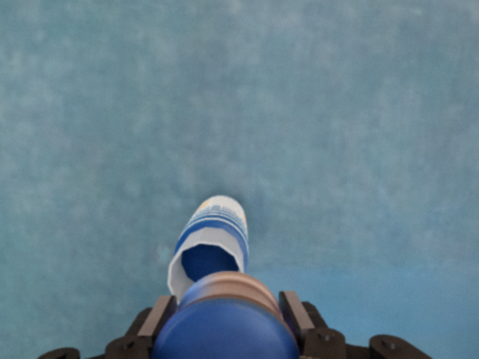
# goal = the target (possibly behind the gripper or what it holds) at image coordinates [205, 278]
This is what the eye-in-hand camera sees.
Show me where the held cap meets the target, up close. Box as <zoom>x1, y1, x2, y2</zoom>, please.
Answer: <zoom>130, 159, 330, 359</zoom>
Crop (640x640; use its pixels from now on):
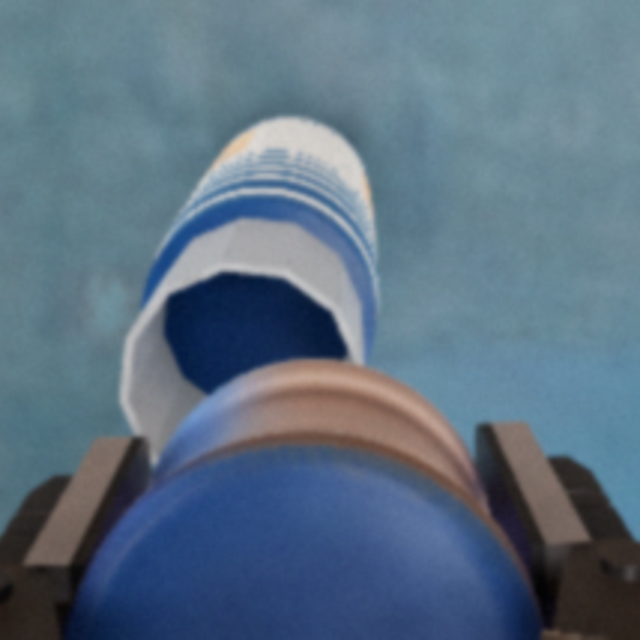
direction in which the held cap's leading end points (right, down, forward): [0.00, 0.02, 1.00]
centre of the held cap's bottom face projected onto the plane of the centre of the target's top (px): (320, 432)
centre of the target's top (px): (242, 382)
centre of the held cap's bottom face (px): (315, 534)
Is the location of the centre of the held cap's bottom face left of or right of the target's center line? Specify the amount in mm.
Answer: right, 14.0 mm
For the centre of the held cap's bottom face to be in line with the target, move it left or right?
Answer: left
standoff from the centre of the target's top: 33.0 mm
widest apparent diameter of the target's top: 246 px
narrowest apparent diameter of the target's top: 236 px
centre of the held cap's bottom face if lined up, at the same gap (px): (219, 472)
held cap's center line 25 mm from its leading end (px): (309, 629)
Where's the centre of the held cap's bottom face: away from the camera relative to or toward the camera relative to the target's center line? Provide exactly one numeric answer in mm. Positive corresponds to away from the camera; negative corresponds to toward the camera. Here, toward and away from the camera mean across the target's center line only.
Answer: 6.6
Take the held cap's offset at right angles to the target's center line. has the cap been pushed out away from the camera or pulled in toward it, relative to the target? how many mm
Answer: pushed out away from the camera, 6.6 mm
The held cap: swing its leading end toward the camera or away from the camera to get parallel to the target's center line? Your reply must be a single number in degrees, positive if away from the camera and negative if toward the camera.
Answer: -4.8
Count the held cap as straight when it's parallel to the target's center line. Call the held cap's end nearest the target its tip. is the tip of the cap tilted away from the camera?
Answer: yes
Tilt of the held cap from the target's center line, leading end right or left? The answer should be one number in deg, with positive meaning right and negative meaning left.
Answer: 1.0
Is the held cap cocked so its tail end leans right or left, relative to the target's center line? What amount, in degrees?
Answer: left, 1.0 deg
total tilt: 4.9 deg
